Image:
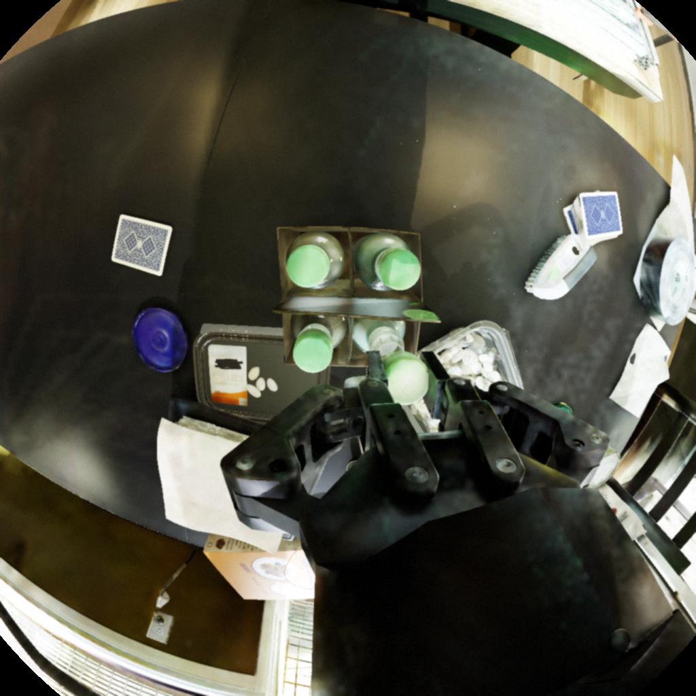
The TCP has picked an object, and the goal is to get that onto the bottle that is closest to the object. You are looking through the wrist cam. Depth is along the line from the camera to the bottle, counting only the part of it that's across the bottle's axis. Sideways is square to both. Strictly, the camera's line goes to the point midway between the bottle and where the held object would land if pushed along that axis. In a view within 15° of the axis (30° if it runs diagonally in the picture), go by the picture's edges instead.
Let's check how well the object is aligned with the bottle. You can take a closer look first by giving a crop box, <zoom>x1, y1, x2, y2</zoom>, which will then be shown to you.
<zoom>350, 320, 450, 420</zoom>
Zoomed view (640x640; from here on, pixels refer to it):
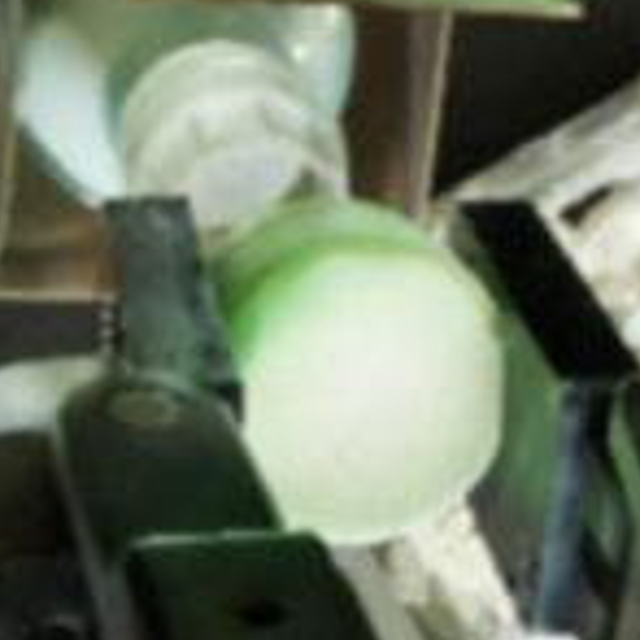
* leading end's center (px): (320, 341)
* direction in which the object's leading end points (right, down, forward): [-0.02, -0.15, 0.99]
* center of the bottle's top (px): (259, 230)
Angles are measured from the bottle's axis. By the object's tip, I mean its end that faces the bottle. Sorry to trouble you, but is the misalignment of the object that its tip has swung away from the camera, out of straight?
Yes
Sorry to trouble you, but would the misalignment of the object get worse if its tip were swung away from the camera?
Yes
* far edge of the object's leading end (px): (378, 466)
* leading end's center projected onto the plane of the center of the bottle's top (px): (255, 202)
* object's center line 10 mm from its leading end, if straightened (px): (343, 392)
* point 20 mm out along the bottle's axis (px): (294, 307)
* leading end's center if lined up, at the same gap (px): (324, 373)
